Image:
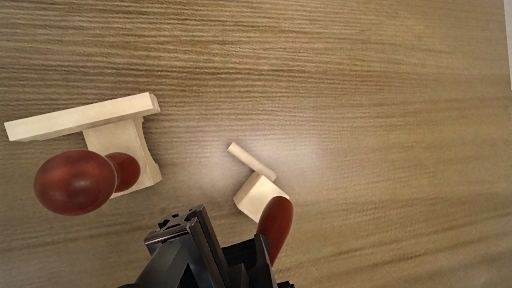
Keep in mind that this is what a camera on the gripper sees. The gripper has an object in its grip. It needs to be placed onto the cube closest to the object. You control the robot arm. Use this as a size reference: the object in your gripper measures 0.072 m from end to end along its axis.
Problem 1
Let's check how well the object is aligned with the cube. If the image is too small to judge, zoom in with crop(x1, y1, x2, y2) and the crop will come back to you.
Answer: crop(210, 140, 330, 260)
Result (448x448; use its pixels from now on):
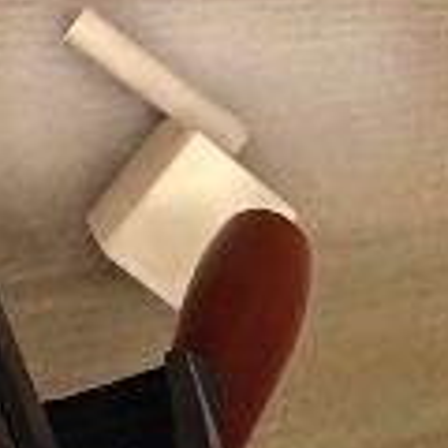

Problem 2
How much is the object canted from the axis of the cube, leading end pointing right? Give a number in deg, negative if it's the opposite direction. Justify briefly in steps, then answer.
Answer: Leading end at [264, 250]
20 mm back along its center line: [239, 320]
If it were straight, that would be at [309, 284]
The difference has a component of 61.7 px left
At about 6.16 px/mm, that's 61.7 / 6.16 = 10.0 mm
Its tail end leans asin(10.0 / 20) = 30° that way, so its leading end points right
Answer: 30

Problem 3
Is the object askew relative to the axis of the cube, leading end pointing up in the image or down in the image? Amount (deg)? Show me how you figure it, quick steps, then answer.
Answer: Leading end at [264, 250]
20 mm back along its center line: [239, 320]
If it were straight, that would be at [309, 284]
The difference has a component of 39.0 px down in the image
At about 6.57 px/mm, that's 39.0 / 6.57 = 5.9 mm
Its tail end leans asin(5.9 / 20) = 17° that way, so its leading end points up in the image
Answer: up, 17 degrees

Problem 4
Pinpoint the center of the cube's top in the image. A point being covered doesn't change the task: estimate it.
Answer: [205, 233]

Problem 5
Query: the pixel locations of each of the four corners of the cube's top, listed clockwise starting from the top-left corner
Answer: [197, 129], [301, 215], [212, 337], [102, 251]

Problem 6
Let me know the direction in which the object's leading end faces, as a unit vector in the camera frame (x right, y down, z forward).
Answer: [0.30, -0.27, 0.92]

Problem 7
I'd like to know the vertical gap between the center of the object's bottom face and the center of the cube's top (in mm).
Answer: 19.4 mm

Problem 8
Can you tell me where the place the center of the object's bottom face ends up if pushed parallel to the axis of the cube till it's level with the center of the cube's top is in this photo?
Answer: [230, 224]
